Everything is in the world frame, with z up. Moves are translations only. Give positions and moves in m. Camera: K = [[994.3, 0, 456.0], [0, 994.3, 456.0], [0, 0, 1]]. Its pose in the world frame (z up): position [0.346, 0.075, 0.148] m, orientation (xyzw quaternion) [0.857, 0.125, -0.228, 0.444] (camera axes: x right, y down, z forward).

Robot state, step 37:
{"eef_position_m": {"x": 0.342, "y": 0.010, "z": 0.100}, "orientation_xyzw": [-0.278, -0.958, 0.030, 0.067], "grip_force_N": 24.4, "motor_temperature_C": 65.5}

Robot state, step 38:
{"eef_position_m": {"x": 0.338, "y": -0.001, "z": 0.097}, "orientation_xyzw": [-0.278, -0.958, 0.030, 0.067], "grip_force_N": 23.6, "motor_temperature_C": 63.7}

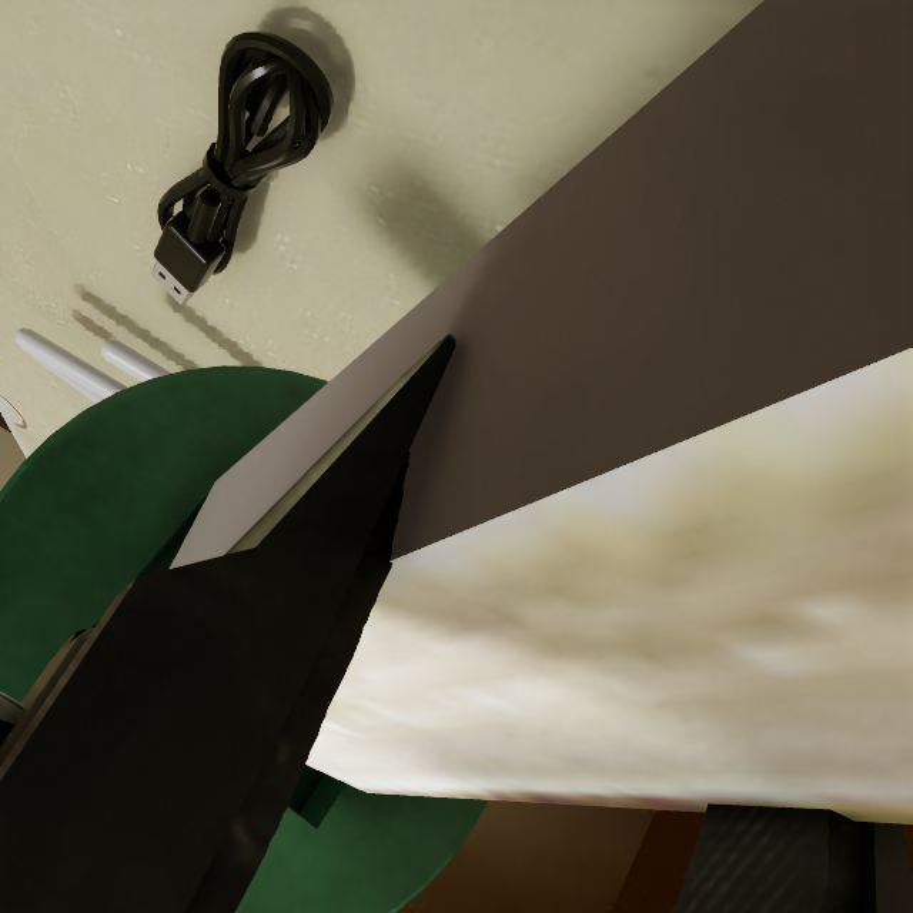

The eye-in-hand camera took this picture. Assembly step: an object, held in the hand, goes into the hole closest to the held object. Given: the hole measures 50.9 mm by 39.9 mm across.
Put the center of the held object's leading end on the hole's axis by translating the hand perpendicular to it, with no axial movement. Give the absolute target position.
{"x": 0.338, "y": -0.001, "z": 0.097}
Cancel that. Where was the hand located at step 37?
{"x": 0.342, "y": 0.010, "z": 0.100}
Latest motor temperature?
63.7 C
